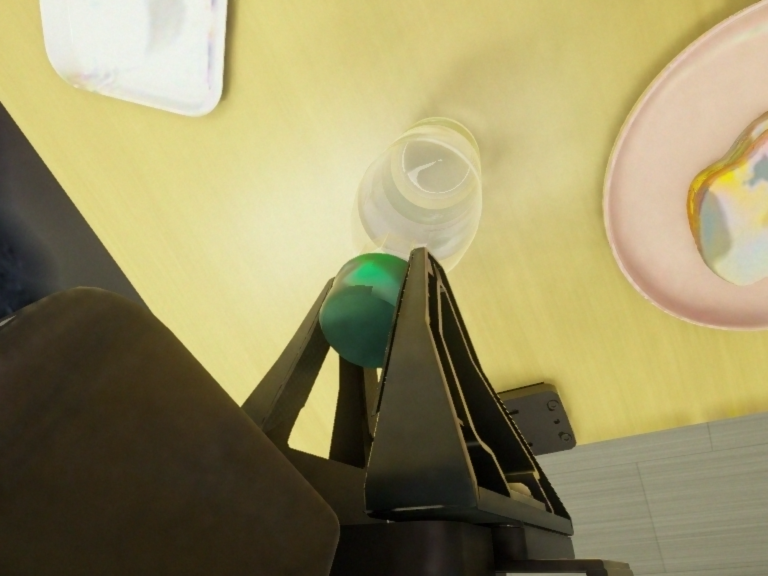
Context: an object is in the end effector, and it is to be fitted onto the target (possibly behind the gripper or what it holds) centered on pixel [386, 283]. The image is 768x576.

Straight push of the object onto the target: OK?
Not yet. Tilt the object's tail end 8 degrees towards the camera, pivoting on its leading end. Move the object 2.4 mm towards the camera. Then push it straight on.
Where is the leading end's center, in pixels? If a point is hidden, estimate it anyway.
[382, 296]
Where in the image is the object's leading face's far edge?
[368, 331]
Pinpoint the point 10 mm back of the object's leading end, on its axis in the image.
[374, 315]
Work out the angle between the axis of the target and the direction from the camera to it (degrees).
27
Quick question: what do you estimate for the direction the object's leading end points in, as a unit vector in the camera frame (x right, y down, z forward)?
[0.22, -0.55, 0.80]
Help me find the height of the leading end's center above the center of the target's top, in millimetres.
5.2
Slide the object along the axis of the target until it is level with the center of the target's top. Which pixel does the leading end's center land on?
[385, 289]
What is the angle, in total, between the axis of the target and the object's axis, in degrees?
8
